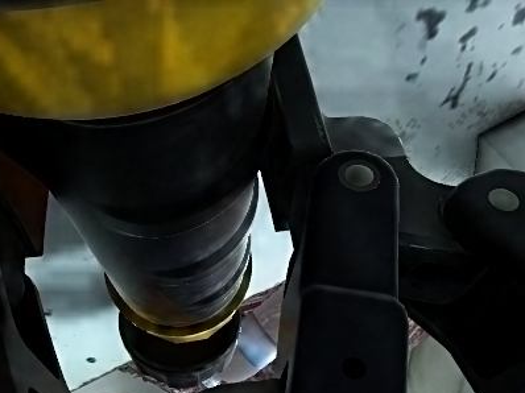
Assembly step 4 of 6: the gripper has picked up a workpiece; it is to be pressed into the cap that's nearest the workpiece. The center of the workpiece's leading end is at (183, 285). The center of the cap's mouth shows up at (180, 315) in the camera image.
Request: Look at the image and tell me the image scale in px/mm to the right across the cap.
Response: 2.4
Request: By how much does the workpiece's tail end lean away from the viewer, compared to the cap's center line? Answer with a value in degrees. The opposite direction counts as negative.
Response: -17
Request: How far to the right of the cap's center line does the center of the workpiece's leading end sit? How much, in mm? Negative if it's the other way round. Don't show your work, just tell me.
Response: 2.4
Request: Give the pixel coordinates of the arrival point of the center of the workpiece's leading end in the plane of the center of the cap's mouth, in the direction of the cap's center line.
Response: (185, 309)
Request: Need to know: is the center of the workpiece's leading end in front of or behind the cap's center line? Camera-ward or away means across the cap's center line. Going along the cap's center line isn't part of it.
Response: Behind
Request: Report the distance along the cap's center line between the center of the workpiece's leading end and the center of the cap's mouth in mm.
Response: 17.9 mm
